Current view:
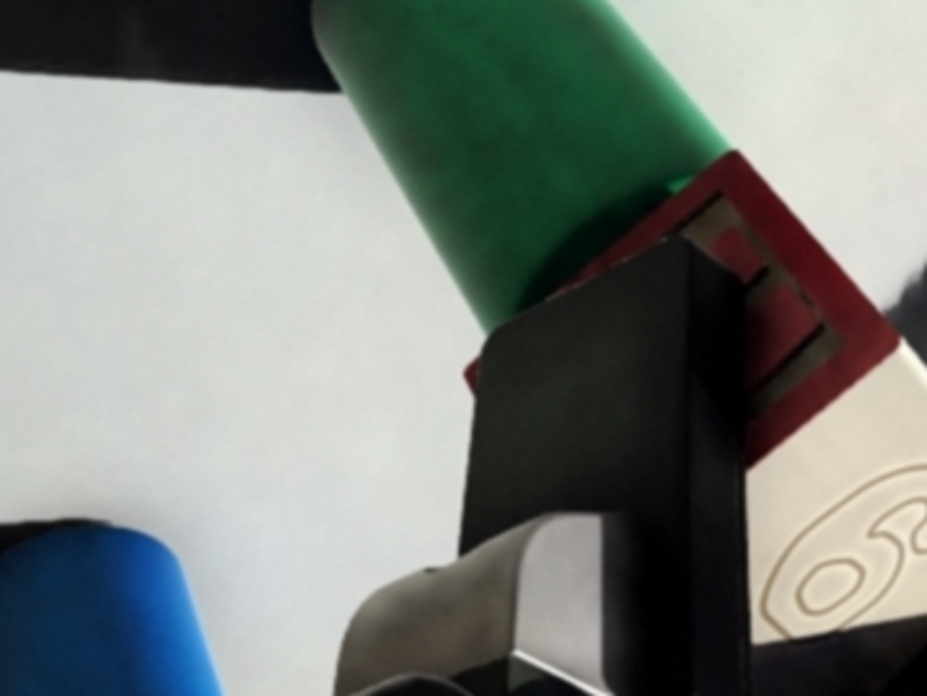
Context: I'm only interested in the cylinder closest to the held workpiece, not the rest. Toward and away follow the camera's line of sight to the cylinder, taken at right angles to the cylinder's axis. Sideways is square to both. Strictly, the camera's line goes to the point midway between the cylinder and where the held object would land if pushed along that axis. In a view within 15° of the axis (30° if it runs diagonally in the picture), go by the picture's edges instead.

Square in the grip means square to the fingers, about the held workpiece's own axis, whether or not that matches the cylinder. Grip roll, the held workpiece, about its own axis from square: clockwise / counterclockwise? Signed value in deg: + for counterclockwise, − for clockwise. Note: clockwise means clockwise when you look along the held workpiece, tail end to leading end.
-9.6
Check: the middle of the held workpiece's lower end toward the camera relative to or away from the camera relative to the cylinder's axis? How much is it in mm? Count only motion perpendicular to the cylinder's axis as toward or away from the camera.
0.5 mm away
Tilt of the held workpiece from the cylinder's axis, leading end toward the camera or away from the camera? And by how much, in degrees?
7.3° away
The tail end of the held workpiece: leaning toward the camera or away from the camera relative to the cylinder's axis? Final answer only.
toward
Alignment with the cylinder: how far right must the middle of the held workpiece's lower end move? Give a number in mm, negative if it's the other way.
-0.1
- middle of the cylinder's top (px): (658, 308)
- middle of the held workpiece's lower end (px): (689, 354)
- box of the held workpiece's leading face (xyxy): [458, 141, 894, 543]
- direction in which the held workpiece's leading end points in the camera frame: [-0.40, -0.47, 0.78]
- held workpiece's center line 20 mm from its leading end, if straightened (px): (794, 510)
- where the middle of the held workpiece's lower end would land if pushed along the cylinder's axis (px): (661, 311)
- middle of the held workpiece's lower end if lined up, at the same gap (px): (687, 351)
